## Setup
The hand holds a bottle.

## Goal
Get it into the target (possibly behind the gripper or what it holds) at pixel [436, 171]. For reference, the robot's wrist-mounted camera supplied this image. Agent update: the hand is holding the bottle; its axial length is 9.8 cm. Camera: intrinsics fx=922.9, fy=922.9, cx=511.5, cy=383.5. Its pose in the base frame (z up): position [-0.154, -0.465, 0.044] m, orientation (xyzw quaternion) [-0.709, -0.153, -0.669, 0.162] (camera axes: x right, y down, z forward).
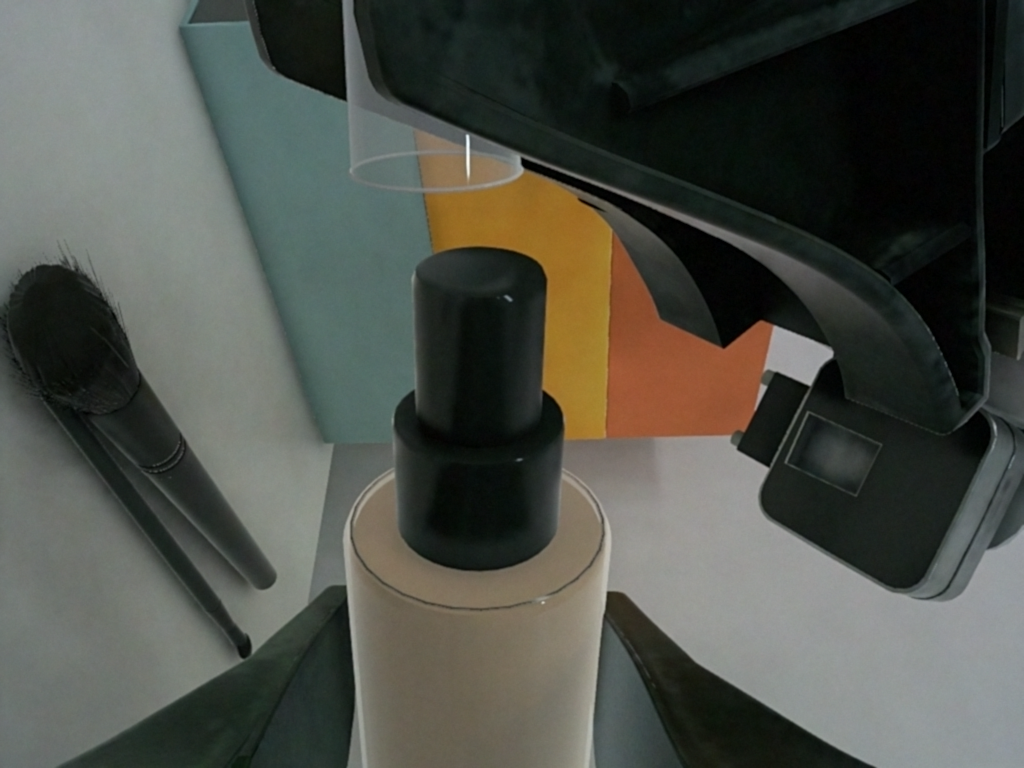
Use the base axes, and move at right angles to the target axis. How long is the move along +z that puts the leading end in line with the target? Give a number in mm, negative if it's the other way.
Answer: -6.6

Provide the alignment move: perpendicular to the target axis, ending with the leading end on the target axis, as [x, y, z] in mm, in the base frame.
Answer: [9.2, 11.9, -6.6]

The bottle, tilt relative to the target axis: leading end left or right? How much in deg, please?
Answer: right, 1°

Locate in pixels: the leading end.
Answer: [480, 267]

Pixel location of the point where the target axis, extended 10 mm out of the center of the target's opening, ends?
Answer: [438, 245]

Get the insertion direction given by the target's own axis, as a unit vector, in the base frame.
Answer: [-0.78, 0.62, 0.05]

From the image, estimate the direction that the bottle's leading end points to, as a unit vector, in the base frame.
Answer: [-0.82, 0.56, 0.07]

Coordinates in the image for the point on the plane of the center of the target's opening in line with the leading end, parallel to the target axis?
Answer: [479, 201]

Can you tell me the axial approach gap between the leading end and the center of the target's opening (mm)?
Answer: 7.9 mm

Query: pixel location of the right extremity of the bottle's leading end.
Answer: [548, 266]

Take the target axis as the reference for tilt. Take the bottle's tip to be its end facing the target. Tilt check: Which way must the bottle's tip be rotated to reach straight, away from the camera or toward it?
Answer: The tip must be rotated 5° away from the camera.

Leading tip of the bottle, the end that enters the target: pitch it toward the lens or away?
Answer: Away

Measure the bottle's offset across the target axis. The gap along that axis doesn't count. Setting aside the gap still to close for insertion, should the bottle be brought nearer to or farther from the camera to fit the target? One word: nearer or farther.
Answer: farther

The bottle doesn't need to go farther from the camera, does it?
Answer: Yes, it does.

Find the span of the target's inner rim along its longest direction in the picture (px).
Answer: 167 px

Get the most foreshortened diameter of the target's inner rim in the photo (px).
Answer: 37 px

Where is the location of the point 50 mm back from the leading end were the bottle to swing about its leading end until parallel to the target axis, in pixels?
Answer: [484, 603]

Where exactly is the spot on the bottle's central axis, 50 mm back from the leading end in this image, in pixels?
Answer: [477, 585]
